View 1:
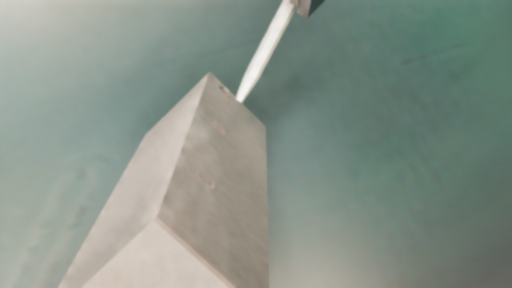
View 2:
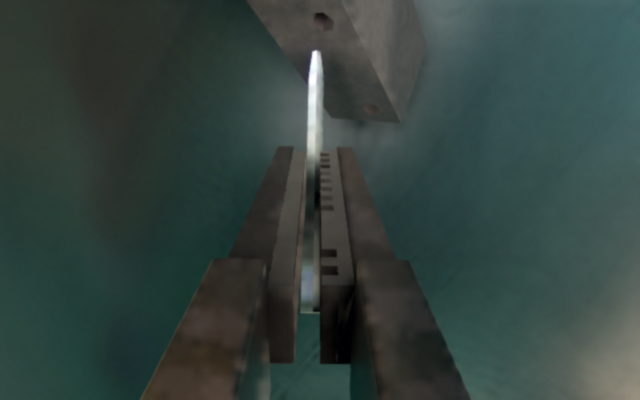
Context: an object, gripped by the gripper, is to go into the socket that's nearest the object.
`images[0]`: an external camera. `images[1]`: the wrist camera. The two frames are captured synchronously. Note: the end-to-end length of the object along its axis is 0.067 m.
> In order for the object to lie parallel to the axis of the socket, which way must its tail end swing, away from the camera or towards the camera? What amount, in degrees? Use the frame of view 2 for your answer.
Away, 6°
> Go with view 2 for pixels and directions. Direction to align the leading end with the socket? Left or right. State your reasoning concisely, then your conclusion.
Leading end at (316, 53), socket at (322, 22)
Gap along the axis ≈ 9.7 mm
Pushed straight in, it lands at (328, 24)
Its miss has a component of 6.0 px right
Scale that way ≈ 3.71 px/mm
Offset = 6.0 / 3.71 = 1.6 mm
=> Left
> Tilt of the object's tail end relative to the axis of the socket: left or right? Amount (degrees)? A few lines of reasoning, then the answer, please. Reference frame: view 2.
Leading end at (316, 53)
50 mm back along its center line: (313, 236)
If it were straight, that would be at (245, 225)
The difference has a component of 65.3 px right
At about 4.28 px/mm, that's 65.3 / 4.28 = 15.3 mm
Its tail end leans asin(15.3 / 50) = 18° that way, so its leading end points left
=> Right, 18°
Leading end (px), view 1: (238, 100)
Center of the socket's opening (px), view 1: (218, 127)
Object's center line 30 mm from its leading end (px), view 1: (287, 7)
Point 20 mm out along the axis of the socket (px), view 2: (297, 83)
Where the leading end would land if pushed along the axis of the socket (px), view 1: (215, 123)
